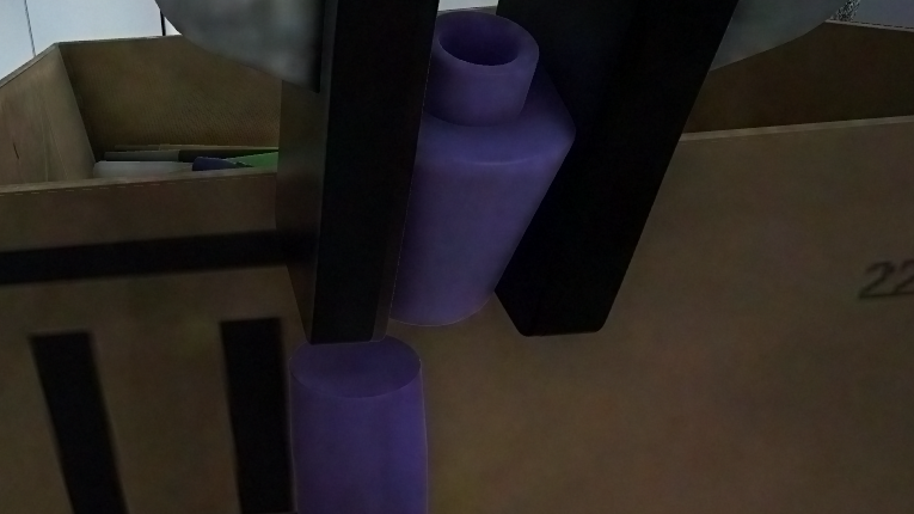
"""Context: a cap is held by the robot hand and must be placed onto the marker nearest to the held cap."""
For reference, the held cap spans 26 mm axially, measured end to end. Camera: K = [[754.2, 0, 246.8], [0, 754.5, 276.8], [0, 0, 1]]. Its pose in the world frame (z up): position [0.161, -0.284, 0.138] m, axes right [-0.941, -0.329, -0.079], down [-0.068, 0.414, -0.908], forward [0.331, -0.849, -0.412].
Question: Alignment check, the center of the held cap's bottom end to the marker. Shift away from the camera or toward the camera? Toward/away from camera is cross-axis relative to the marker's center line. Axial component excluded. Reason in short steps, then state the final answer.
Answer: Leading end at (414, 266), marker at (354, 360)
Gap along the axis ≈ 15.3 mm
Pushed straight on, it lands at (412, 394)
Its miss has a component of 33.2 px toward the camera
Scale that way ≈ 4.71 px/mm
Offset = 33.2 / 4.71 = 7.0 mm
Final answer: Away
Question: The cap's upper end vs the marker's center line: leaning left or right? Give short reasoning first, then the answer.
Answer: Leading end at (414, 266)
20 mm back along its center line: (464, 103)
If it were straight, that would be at (417, 63)
The difference has a component of 41.2 px right
At about 12.08 px/mm, that's 41.2 / 12.08 = 3.4 mm
Its upper end leans asin(3.4 / 20) = 10° that way, so its leading end points left
Final answer: Right
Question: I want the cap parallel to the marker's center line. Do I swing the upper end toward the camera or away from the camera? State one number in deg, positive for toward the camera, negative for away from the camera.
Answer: -24
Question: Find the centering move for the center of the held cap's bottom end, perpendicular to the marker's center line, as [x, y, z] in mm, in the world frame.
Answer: [7.7, -5.8, 0.0]
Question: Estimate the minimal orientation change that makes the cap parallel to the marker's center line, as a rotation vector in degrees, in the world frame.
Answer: [22, 14, 0]
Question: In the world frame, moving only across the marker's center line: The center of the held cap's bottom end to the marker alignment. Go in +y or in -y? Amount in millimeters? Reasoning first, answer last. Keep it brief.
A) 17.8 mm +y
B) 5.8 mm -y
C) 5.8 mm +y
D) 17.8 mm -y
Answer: Move right ≈ -6.5 mm, along [-0.98, -0.18, 0.00]
Move away from the camera ≈ 7.1 mm, along [0.18, -0.98, 0.00]
y: -6.5 × -0.18 + 7.1 × -0.98 = -5.8 mm
Final answer: B
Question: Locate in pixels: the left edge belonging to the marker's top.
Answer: (288, 359)
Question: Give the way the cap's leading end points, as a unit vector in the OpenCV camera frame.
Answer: [-0.03, 0.65, 0.76]
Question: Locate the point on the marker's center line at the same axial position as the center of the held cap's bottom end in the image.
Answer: (351, 241)
